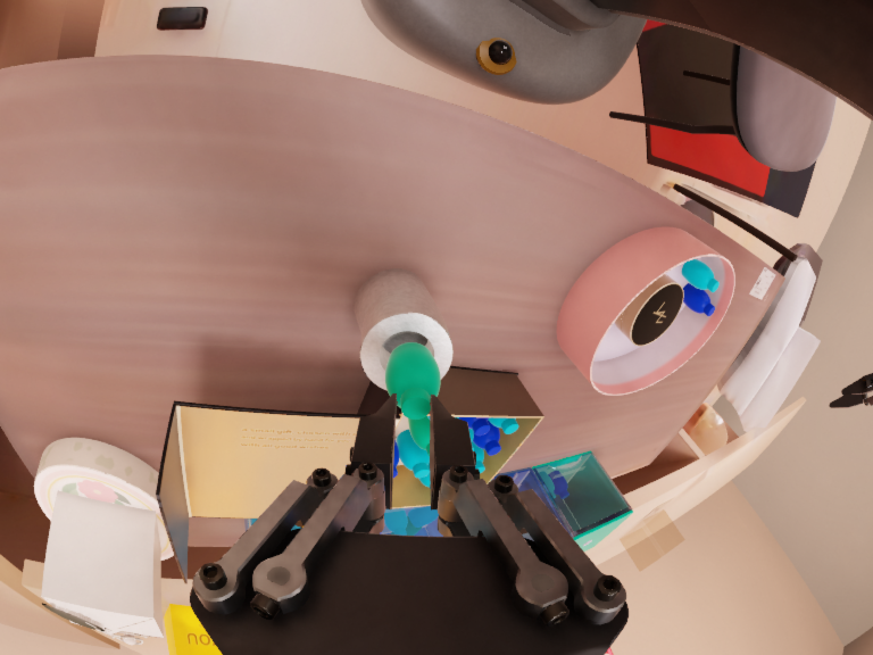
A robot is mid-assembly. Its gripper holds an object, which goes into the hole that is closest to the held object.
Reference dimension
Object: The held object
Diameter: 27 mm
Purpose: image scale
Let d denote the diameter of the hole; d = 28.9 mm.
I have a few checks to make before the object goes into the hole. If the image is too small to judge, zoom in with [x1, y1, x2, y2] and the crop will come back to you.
[340, 290, 490, 440]
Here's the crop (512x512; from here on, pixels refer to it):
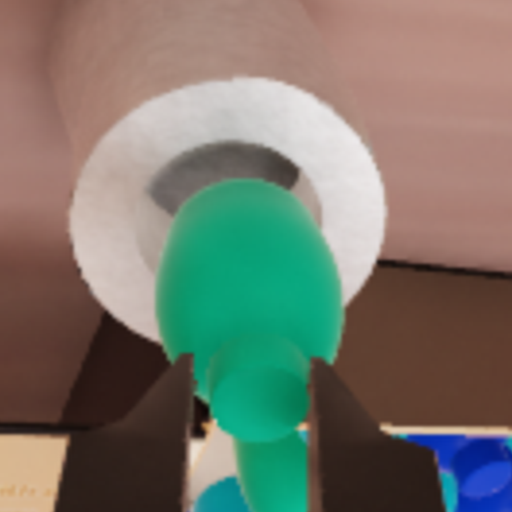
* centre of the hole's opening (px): (228, 225)
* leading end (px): (242, 241)
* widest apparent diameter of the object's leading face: 151 px
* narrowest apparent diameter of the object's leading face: 129 px
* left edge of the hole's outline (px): (134, 238)
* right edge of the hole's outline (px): (322, 213)
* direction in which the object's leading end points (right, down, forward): [-0.11, -0.44, 0.89]
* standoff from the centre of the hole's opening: 0 mm
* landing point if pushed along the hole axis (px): (242, 240)
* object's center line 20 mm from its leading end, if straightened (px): (252, 313)
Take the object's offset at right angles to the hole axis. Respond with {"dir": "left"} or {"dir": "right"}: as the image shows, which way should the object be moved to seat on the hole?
{"dir": "left"}
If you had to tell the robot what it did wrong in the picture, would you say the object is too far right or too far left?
I'd say it's too far right.
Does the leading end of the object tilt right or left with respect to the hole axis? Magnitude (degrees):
1.0 deg right
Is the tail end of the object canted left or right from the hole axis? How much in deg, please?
1.0 deg left
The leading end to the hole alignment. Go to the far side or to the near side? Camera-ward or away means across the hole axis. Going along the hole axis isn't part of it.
near side
